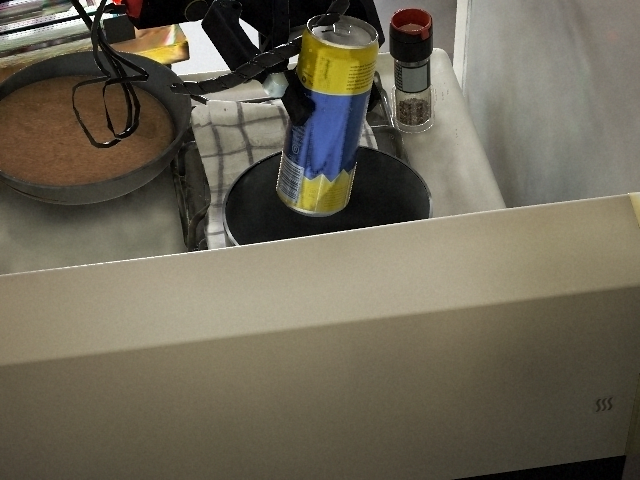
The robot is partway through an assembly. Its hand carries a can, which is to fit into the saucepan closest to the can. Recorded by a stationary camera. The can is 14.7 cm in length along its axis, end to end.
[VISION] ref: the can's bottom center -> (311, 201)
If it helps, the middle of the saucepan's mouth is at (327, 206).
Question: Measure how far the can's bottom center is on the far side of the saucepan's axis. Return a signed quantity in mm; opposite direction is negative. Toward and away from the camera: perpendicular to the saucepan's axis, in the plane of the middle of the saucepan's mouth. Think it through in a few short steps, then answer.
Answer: Bottom at (311, 201), saucepan at (327, 206)
Gap along the axis ≈ 5.4 mm
Pushed straight in, it lands at (311, 206)
Its miss has a component of 0.6 px farther from the camera
Scale that way ≈ 0.84 px/mm
Offset = 0.6 / 0.84 = 0.7 mm
=> +0.7
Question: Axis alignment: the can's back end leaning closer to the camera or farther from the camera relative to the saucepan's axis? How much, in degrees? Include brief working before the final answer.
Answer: Bottom at (311, 201)
50 mm back along its center line: (321, 145)
If it were straight, that would be at (309, 150)
The difference has a component of 6.1 px farther from the camera
At about 0.82 px/mm, that's 6.1 / 0.82 = 7.4 mm
Its back end leans asin(7.4 / 50) = 9° that way, so its bottom points closer to the camera
=> Farther, 9°
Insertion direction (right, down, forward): [0.02, 0.74, 0.67]
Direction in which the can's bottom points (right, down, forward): [-0.16, 0.82, 0.55]
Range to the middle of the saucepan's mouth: 104.9 cm
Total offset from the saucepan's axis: 12.3 mm
